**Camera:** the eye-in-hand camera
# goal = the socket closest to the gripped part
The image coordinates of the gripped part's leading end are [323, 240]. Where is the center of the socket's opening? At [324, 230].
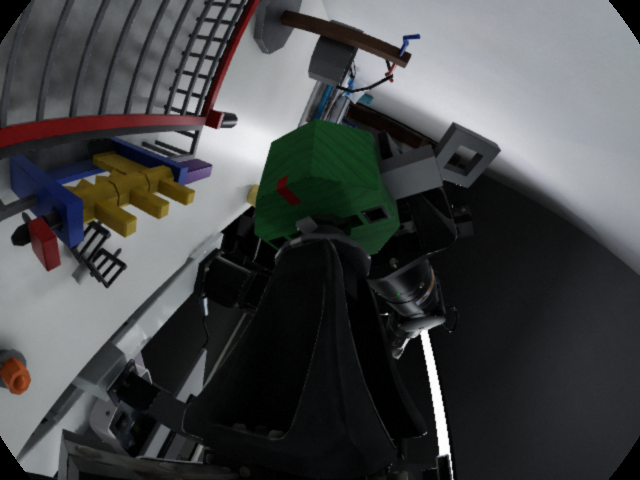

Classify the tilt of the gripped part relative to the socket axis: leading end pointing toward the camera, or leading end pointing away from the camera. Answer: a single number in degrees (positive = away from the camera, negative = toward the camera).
8
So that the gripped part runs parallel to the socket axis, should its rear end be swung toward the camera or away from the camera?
Away
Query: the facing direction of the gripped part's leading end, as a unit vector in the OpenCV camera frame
[0.04, -0.77, 0.63]
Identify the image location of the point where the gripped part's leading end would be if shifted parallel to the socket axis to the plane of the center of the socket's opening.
[324, 230]
